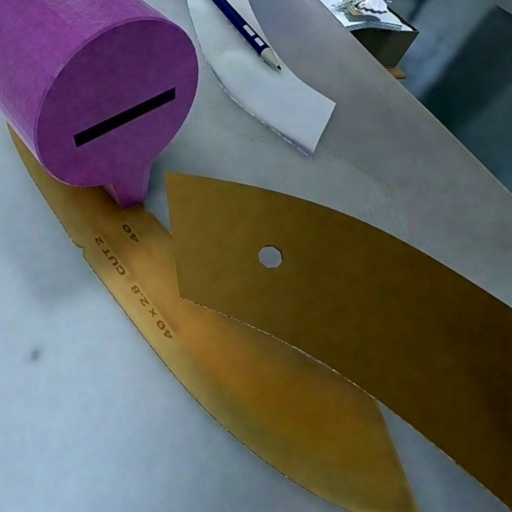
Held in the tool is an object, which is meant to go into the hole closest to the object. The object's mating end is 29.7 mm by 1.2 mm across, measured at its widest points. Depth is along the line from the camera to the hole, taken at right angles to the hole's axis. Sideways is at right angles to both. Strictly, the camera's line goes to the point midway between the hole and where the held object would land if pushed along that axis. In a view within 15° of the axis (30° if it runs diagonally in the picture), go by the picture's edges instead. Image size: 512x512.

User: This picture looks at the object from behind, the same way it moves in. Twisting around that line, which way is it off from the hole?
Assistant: Counterclockwise.
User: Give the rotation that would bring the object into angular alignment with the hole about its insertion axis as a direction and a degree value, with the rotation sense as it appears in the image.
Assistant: clockwise 11 deg
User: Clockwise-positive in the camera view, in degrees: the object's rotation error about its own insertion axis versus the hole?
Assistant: -11°
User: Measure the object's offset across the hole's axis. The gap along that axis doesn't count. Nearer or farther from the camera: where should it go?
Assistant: farther
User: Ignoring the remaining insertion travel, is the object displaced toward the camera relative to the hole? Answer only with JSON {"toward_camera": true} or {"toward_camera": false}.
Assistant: {"toward_camera": true}
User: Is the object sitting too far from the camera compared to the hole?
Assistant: No
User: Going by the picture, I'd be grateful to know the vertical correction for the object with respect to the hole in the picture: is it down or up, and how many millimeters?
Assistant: Up, 3.9 mm
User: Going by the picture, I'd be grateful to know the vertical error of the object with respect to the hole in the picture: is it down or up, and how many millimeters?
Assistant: Down, 3.9 mm
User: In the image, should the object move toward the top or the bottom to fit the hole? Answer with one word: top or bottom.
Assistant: top
